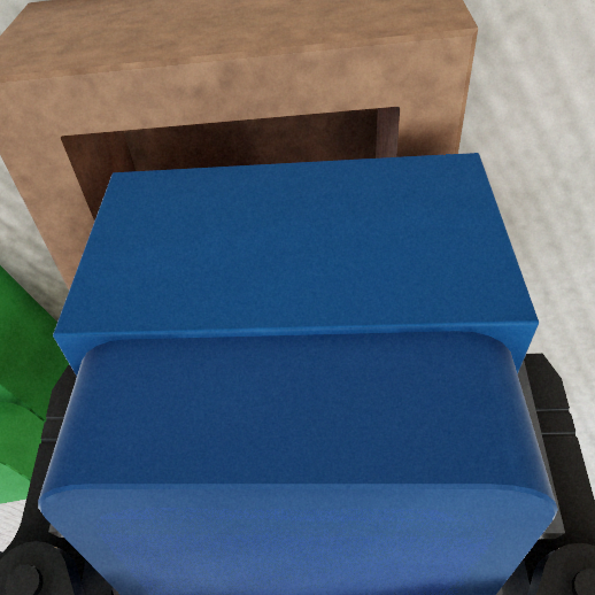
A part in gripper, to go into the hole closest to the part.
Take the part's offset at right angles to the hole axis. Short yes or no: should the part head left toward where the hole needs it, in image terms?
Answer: Yes
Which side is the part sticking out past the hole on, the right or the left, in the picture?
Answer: right
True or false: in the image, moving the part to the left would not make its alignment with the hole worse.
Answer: True
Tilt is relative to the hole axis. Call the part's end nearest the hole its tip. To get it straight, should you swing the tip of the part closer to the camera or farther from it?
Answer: farther
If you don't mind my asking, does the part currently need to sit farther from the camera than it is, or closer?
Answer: farther
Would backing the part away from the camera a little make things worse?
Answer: No
